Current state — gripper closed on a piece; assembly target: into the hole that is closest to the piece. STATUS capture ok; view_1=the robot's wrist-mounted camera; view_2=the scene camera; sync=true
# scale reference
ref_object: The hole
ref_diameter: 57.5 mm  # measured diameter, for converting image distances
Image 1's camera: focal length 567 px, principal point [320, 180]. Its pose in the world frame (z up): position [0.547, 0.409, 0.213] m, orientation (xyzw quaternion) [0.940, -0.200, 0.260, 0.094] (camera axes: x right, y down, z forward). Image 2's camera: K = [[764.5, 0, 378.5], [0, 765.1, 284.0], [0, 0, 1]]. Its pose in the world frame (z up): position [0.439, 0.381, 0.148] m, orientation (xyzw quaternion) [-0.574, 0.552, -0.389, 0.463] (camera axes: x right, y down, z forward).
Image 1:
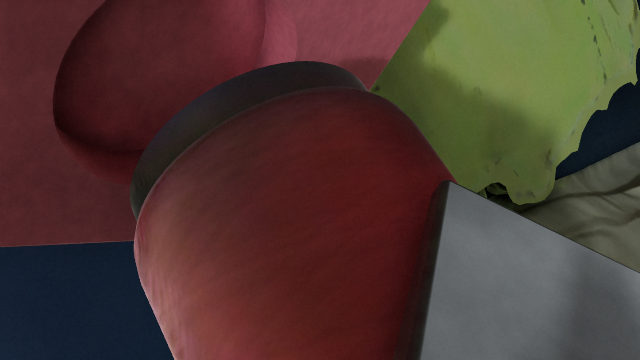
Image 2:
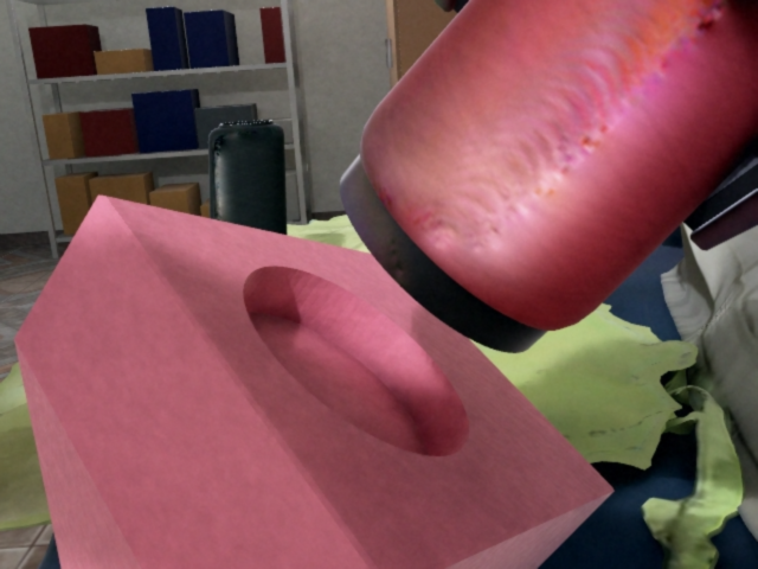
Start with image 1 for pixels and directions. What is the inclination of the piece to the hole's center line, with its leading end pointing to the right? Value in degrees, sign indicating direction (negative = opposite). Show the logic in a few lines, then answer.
Leading end at [260, 164]
30 mm back along its center line: [331, 289]
If it were straight, that would be at [353, 273]
The difference has a component of 27.3 px to the left
At about 5.83 px/mm, that's 27.3 / 5.83 = 4.7 mm
Its rear end leans asin(4.7 / 30) = 9° that way, so its leading end points to the right
Answer: 9
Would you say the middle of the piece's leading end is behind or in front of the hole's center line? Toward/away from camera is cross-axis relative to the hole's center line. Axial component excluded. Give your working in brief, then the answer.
Image 1: leading end at [260, 164], hole at [189, 86]
Image 2: leading end at [441, 255], hole at [361, 353]
Let g be the gap along the axis, d the offset away from image 1's camera, and s the offset to the right in image 1
s ≈ 0.7 mm
In image 1 it looks 20.1 mm out along the axis: 0.71 g + 0.71 d = 20.1
In image 2 it looks 0.5 mm across the axis (right is positive): 0.83 d - 0.55 s = 0.5
Solving: g = 27.2 mm, d = 1.1 mm
Answer: behind
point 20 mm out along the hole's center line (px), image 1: [236, 141]
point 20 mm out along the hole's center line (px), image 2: [416, 282]
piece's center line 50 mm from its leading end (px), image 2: [624, 59]
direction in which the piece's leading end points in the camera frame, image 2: [-0.61, 0.67, 0.43]
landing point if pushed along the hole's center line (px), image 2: [364, 353]
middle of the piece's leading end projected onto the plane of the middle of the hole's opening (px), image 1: [194, 87]
